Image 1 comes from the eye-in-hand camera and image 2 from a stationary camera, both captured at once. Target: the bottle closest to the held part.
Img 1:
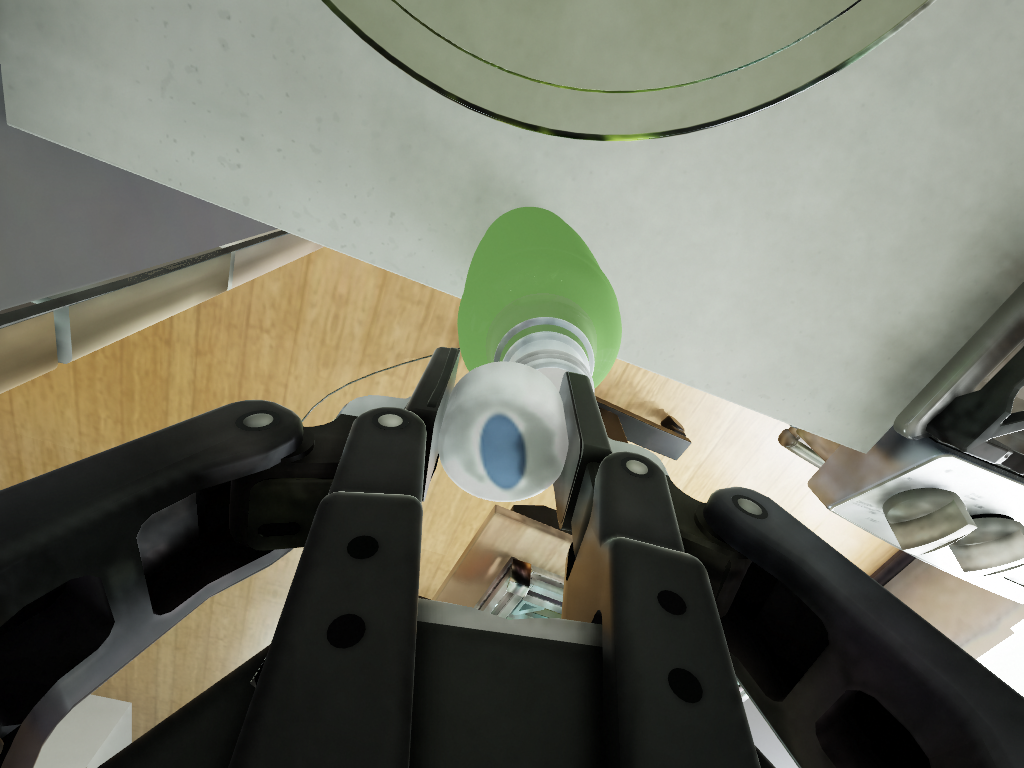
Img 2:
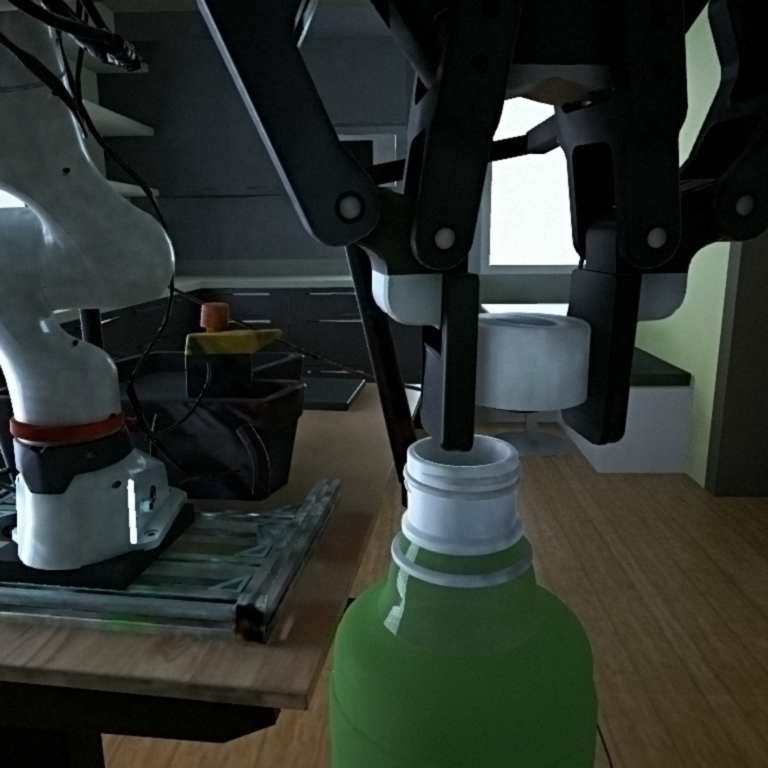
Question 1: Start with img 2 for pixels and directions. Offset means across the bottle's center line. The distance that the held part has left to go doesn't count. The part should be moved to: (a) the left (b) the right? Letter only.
a
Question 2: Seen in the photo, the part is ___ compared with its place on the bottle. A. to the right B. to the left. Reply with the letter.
A
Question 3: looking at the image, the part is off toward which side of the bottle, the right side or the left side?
the right side
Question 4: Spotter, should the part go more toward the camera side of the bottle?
Yes
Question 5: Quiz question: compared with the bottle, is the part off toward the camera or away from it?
Away from it
